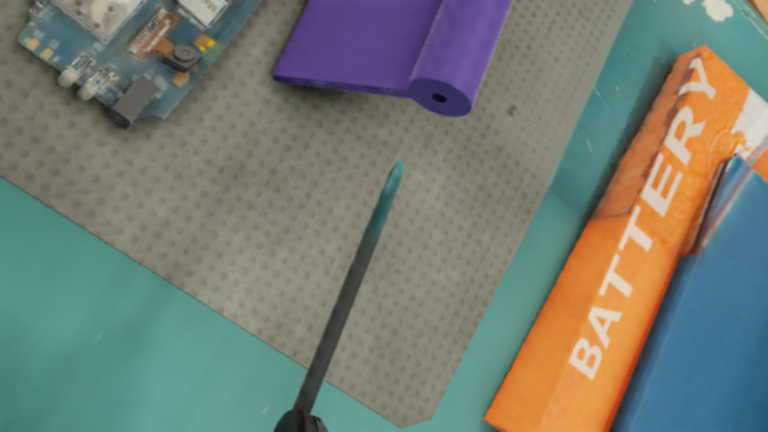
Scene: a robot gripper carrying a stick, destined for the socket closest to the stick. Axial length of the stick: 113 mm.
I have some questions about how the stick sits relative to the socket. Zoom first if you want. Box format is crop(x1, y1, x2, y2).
crop(310, 0, 650, 340)
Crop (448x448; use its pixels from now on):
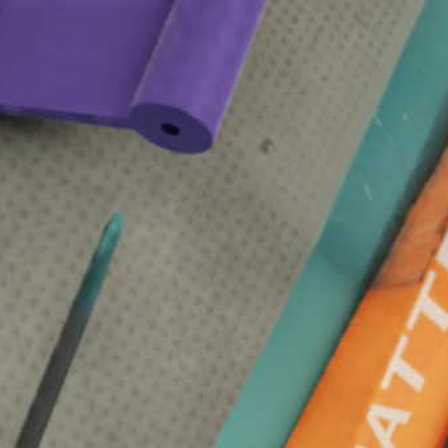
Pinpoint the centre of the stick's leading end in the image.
(118, 214)
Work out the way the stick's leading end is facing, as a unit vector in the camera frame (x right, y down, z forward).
[0.34, -0.86, 0.38]
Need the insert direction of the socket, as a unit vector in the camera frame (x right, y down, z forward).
[0.36, -0.89, 0.28]
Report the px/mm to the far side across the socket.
2.2
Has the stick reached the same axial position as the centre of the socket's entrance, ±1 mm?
No
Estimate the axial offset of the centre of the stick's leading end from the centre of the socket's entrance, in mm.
30 mm
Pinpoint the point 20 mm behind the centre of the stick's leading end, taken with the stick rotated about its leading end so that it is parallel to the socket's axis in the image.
(79, 312)
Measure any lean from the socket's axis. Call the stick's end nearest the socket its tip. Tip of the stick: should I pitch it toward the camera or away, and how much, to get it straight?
Toward, 6°
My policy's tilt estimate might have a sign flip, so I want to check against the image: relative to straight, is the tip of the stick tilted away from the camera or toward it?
The tip is tilted away from the camera.
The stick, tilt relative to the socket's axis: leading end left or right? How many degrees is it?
0 degrees
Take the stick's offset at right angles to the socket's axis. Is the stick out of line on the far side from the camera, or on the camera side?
On the camera side, 19 mm.
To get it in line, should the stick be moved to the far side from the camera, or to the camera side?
To the far side from the camera, 19 mm.
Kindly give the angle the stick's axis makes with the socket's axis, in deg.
6 degrees
